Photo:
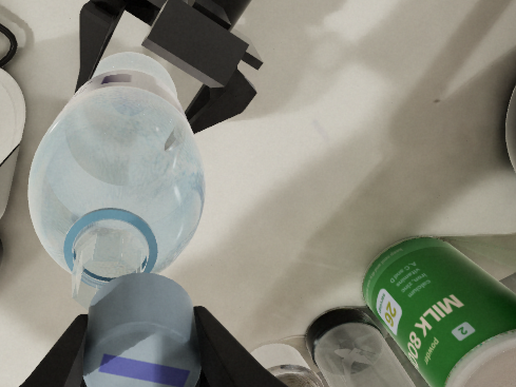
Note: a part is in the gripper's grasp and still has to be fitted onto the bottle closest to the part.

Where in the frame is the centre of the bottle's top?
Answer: (106, 287)
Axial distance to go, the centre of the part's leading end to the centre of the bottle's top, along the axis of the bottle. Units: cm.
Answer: 1.5 cm
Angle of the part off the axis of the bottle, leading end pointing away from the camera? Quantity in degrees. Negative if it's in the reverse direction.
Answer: -1
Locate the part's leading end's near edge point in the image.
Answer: (145, 272)
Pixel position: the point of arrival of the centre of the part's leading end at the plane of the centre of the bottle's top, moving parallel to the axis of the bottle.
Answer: (141, 280)
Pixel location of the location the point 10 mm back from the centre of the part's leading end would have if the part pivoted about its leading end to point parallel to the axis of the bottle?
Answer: (141, 346)
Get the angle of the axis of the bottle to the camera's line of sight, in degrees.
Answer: 39
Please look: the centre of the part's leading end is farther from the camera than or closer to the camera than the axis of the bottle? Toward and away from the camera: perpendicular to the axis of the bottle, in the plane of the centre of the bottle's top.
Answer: Closer
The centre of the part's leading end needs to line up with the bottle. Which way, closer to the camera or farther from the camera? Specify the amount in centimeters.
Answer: 0.3 cm farther
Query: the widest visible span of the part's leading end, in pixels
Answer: 106
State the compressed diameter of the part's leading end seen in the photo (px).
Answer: 83
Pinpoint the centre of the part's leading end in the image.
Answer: (141, 316)
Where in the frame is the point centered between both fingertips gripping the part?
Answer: (141, 329)
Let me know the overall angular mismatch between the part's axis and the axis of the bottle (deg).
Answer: 1
